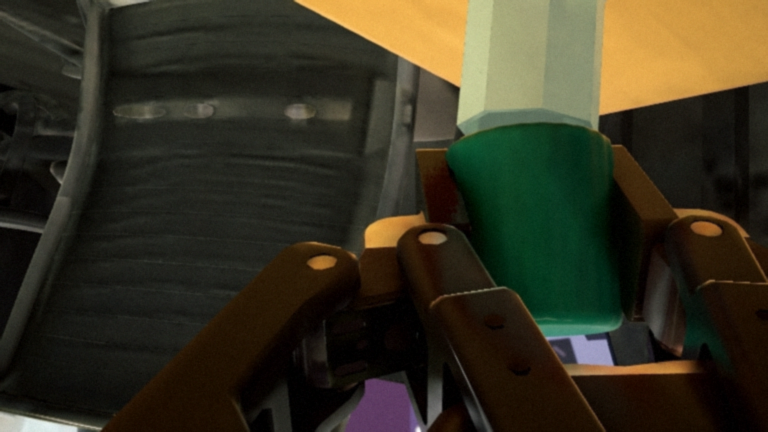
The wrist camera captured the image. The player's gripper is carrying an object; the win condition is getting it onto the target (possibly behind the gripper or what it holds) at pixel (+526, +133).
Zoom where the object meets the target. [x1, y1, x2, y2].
[320, 40, 700, 420]
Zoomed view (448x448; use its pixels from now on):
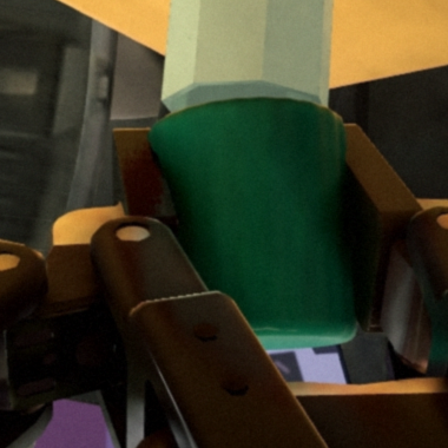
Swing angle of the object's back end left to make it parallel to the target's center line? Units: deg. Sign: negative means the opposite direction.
6
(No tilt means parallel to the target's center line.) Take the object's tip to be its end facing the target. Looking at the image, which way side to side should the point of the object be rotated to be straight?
Right
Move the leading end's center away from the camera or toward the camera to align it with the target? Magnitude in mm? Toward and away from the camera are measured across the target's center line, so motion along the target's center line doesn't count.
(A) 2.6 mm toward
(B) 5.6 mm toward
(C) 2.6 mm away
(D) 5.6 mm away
A
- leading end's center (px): (243, 127)
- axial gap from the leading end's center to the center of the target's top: 2.3 mm
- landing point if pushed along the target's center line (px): (244, 115)
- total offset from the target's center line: 2.6 mm
